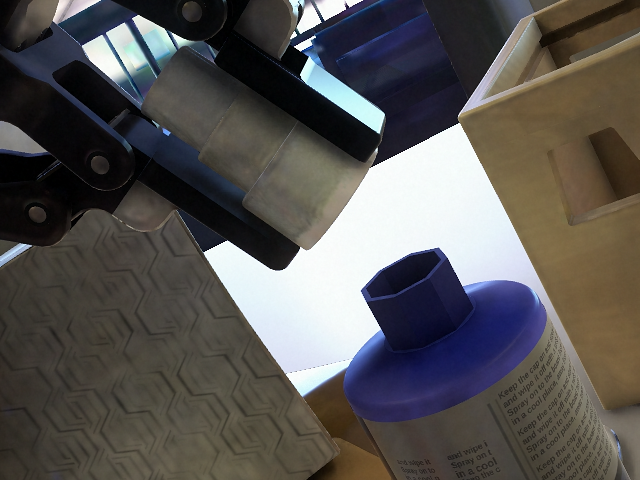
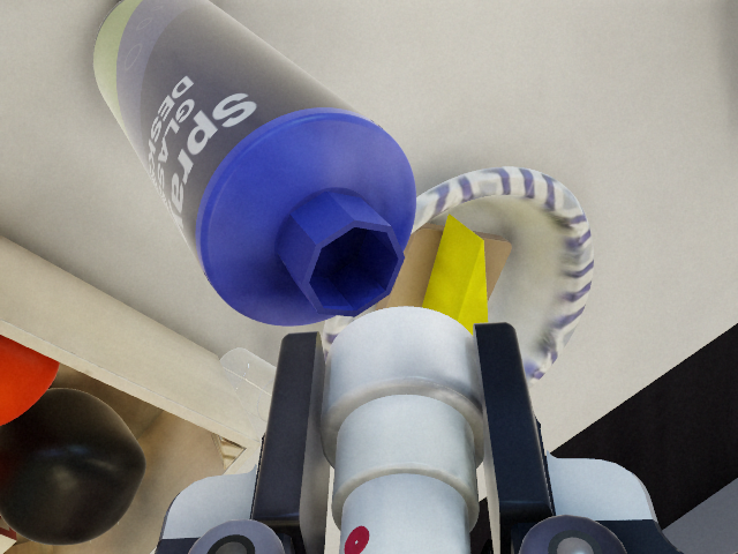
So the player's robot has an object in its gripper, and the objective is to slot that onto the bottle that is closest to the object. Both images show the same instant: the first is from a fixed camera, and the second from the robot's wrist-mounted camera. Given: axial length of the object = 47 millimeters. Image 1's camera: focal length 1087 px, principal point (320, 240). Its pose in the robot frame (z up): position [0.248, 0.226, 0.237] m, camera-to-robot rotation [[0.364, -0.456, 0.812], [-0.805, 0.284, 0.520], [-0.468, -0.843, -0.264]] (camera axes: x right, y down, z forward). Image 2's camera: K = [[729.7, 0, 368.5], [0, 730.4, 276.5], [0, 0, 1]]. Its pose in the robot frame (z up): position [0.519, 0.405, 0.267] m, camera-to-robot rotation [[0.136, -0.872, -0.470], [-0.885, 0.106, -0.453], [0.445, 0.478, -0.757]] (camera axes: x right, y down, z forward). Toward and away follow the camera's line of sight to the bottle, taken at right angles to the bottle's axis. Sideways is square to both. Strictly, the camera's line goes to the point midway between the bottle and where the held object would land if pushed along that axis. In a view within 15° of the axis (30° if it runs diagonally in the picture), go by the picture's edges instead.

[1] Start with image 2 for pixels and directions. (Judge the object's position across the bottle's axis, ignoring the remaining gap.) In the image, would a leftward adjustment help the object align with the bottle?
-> No

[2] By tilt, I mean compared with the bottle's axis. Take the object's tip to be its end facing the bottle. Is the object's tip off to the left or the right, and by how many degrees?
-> The right, 25°

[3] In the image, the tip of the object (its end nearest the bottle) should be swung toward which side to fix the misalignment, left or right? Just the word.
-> left

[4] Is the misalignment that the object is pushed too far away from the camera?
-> Yes

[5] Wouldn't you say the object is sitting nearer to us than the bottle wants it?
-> No

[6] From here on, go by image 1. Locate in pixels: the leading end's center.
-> (342, 199)

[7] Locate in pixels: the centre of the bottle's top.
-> (403, 273)

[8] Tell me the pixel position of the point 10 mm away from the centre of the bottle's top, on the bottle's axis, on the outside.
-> (383, 236)

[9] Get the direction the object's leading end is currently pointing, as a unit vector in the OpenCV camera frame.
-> [0.82, 0.56, 0.10]

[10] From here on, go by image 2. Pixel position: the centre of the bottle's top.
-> (355, 270)

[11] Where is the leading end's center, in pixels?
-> (404, 367)

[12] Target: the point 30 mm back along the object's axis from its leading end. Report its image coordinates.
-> (407, 510)

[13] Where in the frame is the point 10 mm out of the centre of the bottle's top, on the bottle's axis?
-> (378, 296)

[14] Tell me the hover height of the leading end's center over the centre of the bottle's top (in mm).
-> 23.4 mm

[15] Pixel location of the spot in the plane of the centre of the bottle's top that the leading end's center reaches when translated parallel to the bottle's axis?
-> (347, 300)

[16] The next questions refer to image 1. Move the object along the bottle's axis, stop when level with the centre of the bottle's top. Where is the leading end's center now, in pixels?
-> (391, 288)
